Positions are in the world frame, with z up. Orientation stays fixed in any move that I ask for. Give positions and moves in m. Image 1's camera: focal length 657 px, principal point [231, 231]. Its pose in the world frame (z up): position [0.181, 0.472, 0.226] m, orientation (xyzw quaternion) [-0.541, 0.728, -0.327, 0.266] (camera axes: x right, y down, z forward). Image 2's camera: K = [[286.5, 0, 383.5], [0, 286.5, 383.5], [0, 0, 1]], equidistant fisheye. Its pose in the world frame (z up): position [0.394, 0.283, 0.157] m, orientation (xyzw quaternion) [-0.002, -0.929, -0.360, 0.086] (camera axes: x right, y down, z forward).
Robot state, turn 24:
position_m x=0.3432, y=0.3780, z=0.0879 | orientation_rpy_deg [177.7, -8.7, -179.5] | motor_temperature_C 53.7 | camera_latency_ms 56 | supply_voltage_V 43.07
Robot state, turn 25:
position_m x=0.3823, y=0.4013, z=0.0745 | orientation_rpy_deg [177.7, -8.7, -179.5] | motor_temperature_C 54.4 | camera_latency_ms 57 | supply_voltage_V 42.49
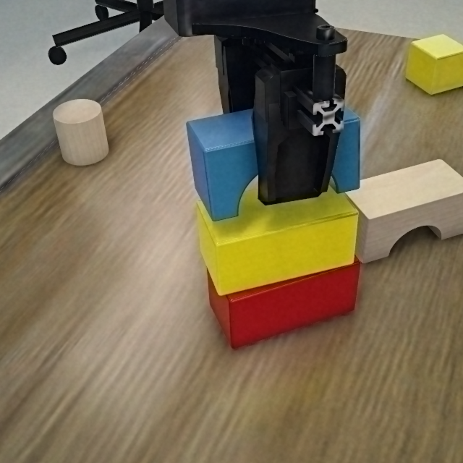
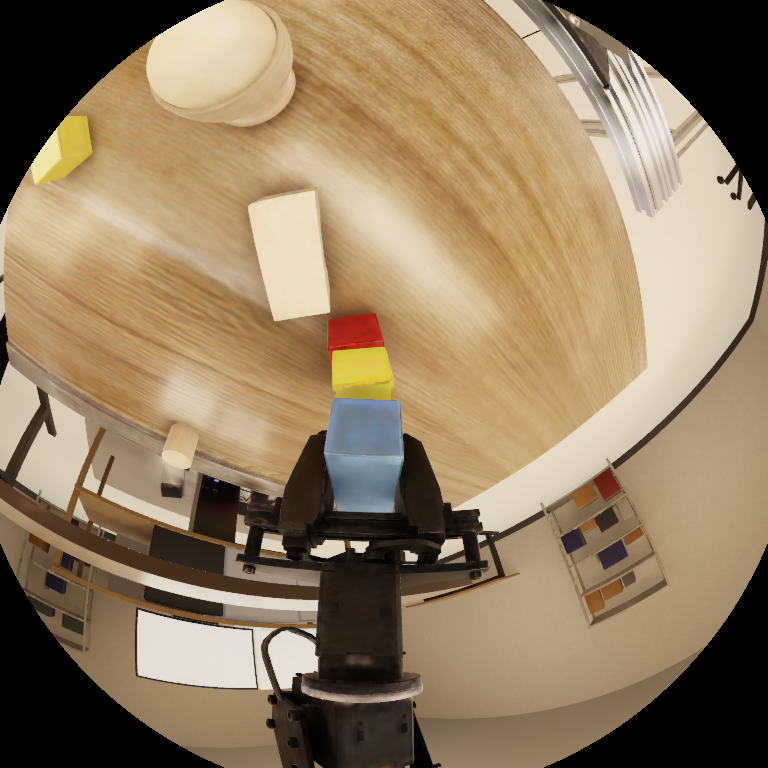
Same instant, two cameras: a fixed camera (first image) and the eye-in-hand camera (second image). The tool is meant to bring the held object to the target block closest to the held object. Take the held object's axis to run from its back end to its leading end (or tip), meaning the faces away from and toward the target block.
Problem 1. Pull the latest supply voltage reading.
42.49 V

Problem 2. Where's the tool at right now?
x=0.3823, y=0.4013, z=0.0745

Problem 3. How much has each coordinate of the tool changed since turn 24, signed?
x=0.0391, y=0.0233, z=-0.0134
